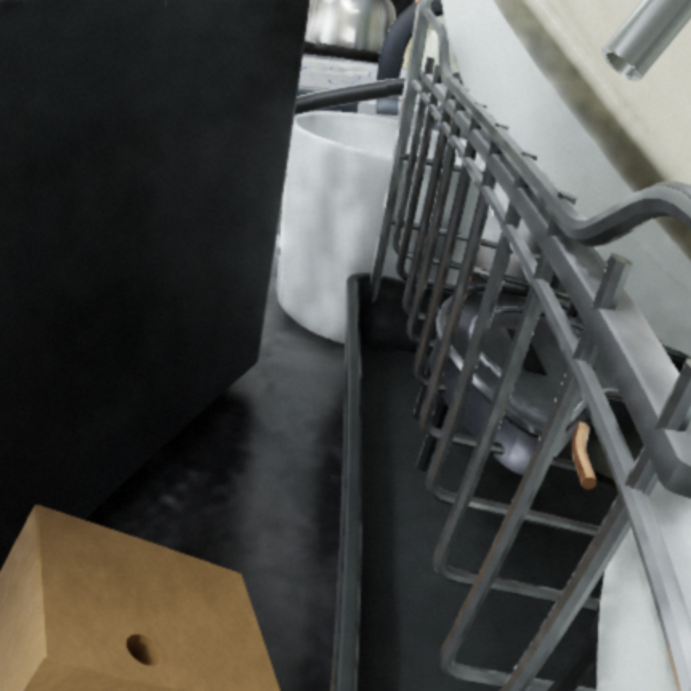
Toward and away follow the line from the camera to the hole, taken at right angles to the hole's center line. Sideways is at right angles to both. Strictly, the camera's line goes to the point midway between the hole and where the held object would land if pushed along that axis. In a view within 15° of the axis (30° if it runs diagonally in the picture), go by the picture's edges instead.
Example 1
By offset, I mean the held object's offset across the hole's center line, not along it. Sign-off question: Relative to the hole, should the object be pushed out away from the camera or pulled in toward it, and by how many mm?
In toward the camera, 1.8 mm
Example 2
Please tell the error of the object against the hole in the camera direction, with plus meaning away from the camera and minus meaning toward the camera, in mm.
+1.8 mm
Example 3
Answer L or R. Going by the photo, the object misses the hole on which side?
R
